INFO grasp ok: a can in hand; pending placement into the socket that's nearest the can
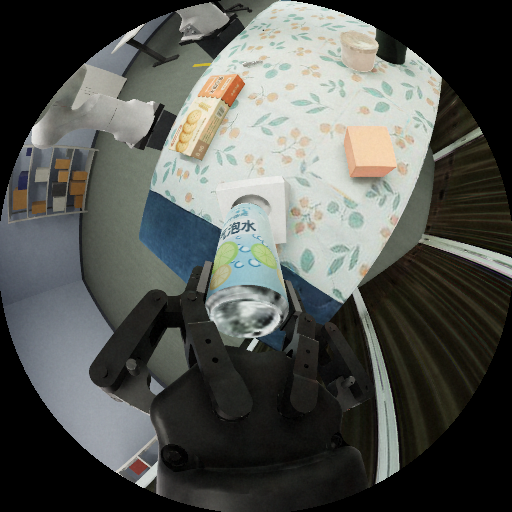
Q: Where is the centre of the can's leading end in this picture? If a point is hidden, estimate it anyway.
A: (246, 220)

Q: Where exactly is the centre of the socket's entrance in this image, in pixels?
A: (251, 213)

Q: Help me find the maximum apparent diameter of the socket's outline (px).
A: 42 px

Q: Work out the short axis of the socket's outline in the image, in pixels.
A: 36 px

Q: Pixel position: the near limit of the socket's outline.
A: (251, 194)

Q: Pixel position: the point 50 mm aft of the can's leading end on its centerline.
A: (246, 241)

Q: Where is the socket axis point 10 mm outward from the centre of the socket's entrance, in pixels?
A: (251, 216)

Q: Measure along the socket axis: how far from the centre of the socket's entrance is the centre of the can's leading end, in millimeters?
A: Hard to tell at this size: roughly 10 to 37 mm. A closer look would help.

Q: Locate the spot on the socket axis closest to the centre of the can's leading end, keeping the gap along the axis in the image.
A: (251, 226)

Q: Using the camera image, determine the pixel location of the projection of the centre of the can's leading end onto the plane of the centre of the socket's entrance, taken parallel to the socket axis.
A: (247, 208)

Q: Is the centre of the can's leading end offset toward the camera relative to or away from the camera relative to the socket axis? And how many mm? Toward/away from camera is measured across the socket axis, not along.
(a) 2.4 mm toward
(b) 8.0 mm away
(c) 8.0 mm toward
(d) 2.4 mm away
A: c

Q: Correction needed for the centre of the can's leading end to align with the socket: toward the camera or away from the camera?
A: Away

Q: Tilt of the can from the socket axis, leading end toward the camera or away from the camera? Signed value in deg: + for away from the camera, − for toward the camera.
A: 8

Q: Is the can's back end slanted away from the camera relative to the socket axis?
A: No

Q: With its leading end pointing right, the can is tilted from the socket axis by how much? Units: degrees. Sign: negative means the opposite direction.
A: -1

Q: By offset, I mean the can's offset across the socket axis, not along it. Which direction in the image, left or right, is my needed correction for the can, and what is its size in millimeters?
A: Right, 5.6 mm
